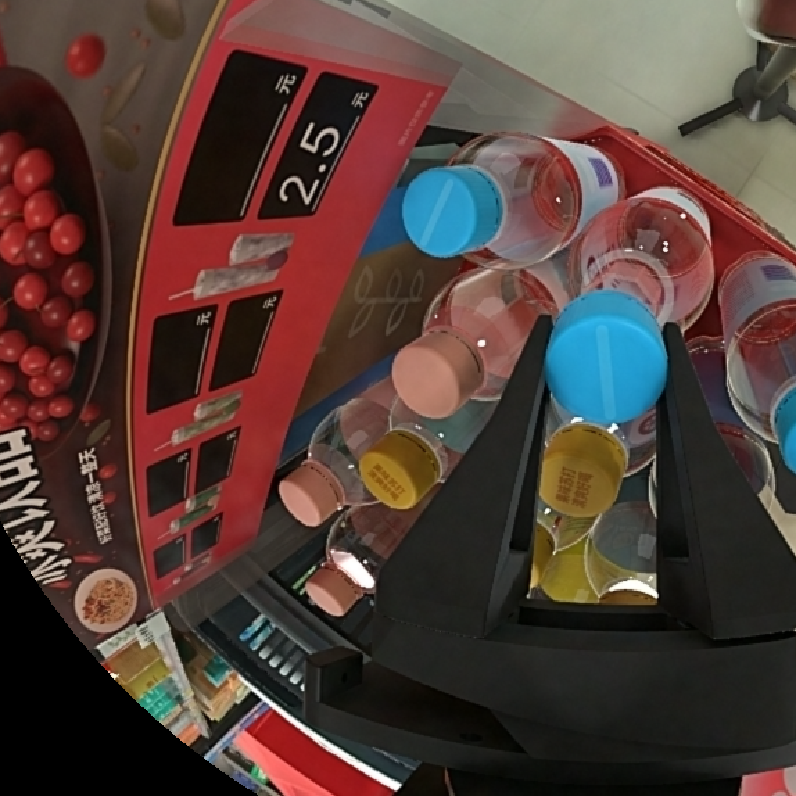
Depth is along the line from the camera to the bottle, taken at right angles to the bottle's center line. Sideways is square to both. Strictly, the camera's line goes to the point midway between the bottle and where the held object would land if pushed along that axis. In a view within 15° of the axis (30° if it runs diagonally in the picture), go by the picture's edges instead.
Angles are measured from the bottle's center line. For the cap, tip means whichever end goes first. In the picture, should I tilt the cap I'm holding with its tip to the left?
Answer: No
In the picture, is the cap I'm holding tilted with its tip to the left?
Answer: Yes
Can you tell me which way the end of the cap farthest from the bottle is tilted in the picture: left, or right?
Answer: Right
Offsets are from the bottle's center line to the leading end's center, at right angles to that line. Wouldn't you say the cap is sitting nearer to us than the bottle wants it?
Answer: No
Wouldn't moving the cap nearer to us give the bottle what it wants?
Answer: Yes
